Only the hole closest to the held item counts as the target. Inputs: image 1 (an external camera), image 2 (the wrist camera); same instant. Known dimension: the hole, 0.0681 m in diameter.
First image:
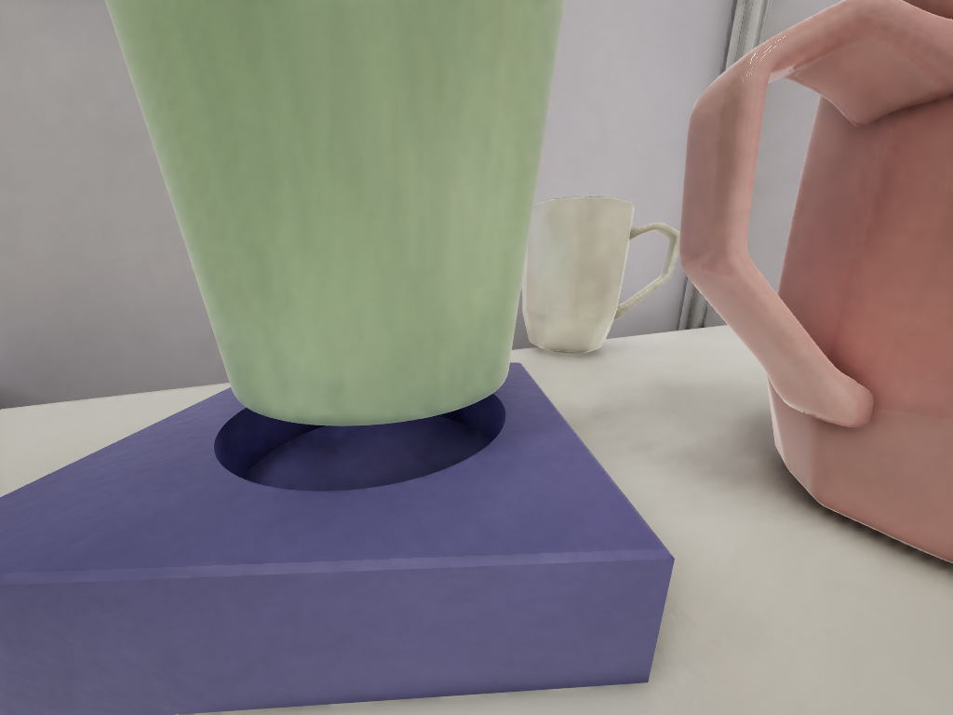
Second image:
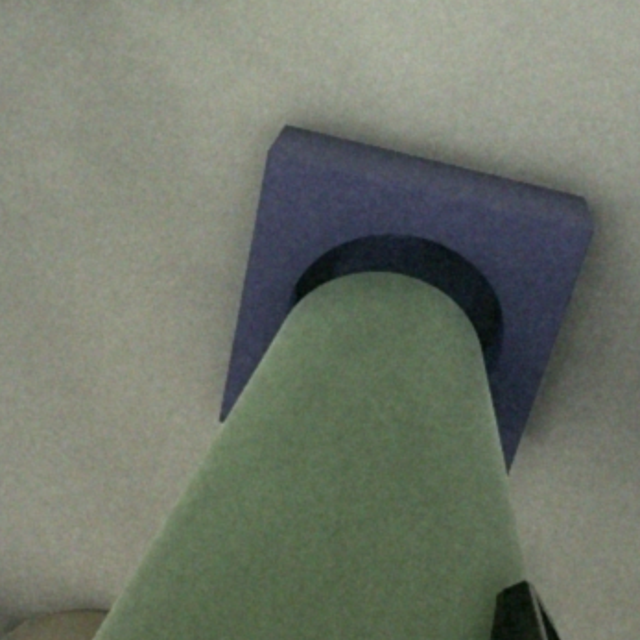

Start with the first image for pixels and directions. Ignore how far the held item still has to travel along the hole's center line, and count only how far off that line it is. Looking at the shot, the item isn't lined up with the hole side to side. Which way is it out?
Right
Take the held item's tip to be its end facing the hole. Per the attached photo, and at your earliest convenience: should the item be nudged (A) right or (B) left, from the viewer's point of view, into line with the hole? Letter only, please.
B
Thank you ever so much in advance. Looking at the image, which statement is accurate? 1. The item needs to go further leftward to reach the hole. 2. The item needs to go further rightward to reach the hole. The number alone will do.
1
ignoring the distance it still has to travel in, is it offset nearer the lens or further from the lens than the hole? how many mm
nearer the lens, 3.4 mm
